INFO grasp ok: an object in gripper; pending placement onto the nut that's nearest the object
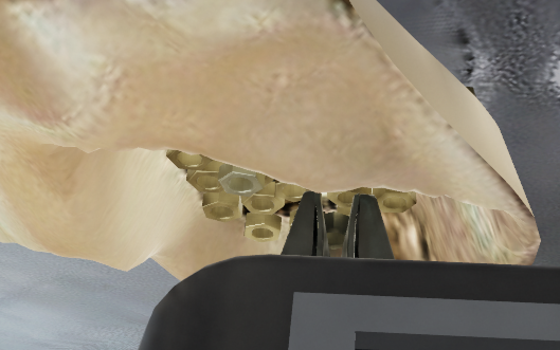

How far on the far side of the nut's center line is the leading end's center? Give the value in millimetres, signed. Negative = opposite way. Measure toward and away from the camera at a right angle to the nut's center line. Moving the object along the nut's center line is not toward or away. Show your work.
Leading end at [333, 222], nut at [294, 191]
Gap along the axis ≈ 8.6 mm
Pushed straight on, it lands at [334, 185]
Its miss has a component of 8.2 px to the near side
Scale that way ≈ 2.64 px/mm
Offset = 8.2 / 2.64 = 3.1 mm
Answer: -3.1
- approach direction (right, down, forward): [0.05, -0.83, 0.56]
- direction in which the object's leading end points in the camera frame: [0.05, -0.83, 0.55]
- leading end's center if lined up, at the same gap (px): [292, 228]
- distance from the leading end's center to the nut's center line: 8.8 mm
